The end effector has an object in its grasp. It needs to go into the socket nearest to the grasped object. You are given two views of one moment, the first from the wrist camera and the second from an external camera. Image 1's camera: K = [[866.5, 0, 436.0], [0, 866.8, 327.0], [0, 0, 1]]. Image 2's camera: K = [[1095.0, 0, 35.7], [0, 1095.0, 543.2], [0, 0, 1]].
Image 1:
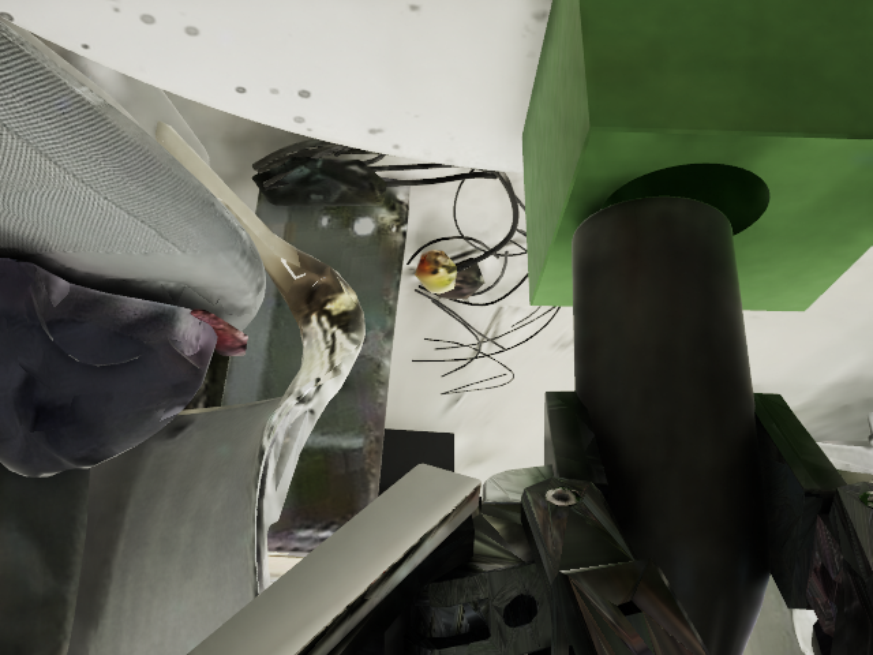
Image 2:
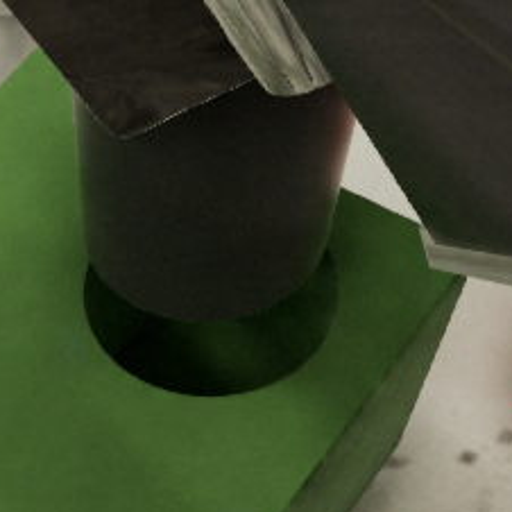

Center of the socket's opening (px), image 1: (682, 210)
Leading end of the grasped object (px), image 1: (650, 235)
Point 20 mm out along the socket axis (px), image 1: (694, 301)
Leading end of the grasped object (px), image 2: (203, 228)
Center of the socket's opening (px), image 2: (209, 288)
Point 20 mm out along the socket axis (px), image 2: (217, 178)
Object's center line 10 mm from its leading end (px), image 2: (207, 171)
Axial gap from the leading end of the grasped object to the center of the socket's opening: 3.0 mm
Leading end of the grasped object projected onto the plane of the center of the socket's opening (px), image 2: (202, 243)
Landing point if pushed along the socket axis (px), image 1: (648, 222)
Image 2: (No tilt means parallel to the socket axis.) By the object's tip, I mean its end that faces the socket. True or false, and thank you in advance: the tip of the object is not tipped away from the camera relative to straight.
True
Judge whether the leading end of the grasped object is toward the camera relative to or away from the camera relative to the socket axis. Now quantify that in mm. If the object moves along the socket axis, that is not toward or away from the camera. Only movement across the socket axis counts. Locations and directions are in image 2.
Away, 7.3 mm
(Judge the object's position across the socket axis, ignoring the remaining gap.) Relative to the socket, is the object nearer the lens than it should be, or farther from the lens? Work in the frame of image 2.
Farther
